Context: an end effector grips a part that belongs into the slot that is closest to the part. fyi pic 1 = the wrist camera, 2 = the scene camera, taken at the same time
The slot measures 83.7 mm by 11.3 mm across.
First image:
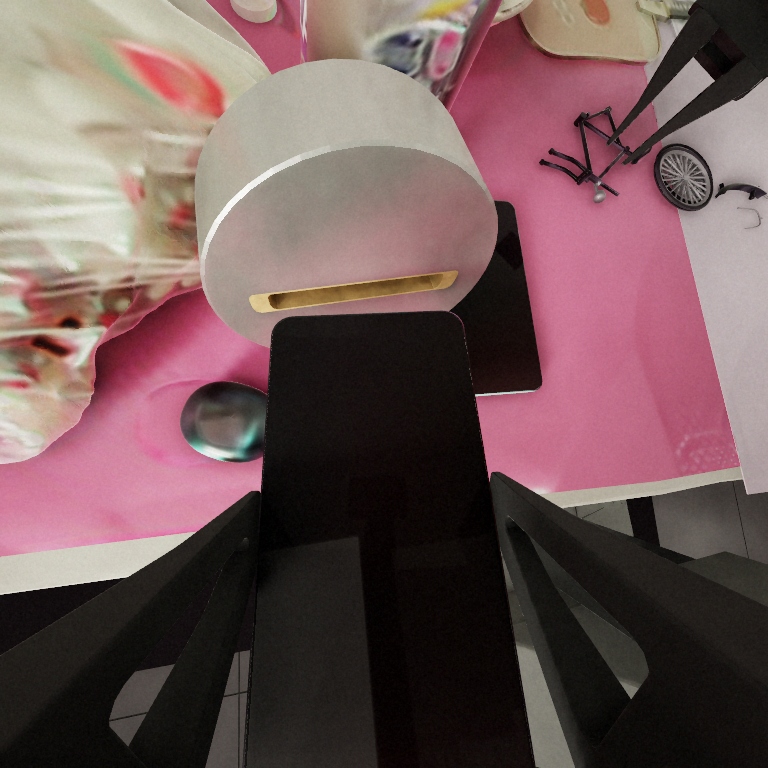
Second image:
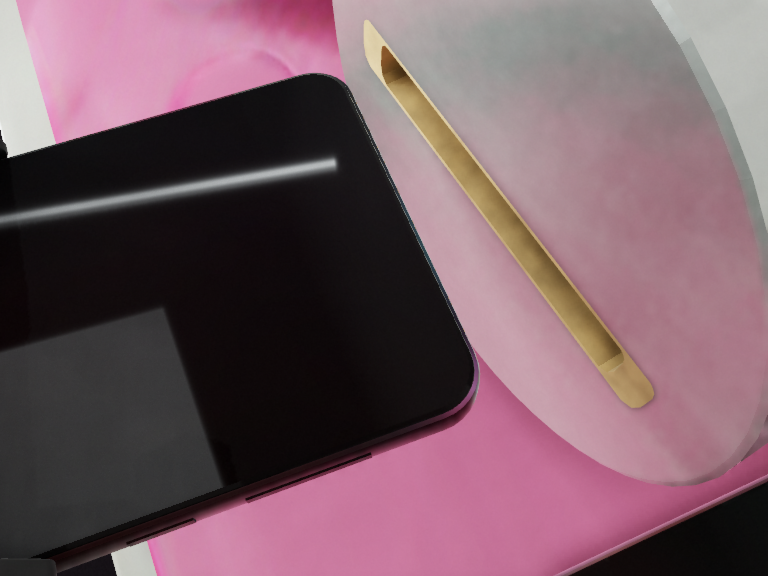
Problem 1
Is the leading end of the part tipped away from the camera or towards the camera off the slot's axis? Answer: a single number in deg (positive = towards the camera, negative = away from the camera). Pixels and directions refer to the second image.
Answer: 6
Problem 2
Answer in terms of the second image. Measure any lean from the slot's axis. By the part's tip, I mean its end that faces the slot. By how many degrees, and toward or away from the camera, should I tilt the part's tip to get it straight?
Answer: 6 degrees, away from the camera.
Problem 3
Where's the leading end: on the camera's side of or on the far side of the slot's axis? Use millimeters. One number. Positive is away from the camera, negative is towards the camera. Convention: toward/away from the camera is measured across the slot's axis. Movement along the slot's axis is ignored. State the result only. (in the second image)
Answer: -5.9
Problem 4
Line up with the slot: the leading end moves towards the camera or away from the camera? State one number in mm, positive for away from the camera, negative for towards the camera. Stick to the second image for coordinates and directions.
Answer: 5.9
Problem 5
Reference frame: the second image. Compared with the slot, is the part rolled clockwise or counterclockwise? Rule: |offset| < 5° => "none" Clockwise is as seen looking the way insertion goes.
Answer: counterclockwise
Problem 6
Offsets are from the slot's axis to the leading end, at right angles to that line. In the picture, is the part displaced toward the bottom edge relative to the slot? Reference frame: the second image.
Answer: No
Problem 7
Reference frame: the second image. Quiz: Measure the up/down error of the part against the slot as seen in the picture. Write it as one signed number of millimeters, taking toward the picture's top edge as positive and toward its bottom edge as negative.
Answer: +3.9 mm
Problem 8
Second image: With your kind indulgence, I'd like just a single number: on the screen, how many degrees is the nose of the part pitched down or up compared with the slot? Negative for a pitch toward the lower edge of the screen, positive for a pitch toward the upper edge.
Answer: -9°
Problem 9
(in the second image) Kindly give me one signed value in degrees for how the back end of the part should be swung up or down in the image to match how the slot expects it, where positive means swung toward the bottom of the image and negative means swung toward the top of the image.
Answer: +9°
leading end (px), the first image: (368, 316)
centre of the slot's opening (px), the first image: (360, 291)
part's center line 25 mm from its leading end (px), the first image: (371, 369)
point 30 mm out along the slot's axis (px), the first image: (375, 346)
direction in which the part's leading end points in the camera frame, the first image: [-0.06, -0.95, 0.32]
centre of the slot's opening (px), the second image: (486, 198)
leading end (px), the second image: (408, 216)
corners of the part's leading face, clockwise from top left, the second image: (346, 73), (489, 376), (484, 394), (349, 100)
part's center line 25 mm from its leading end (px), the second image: (280, 256)
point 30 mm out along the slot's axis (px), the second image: (358, 264)
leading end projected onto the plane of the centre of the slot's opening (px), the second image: (489, 174)
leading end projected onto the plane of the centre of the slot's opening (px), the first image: (359, 281)
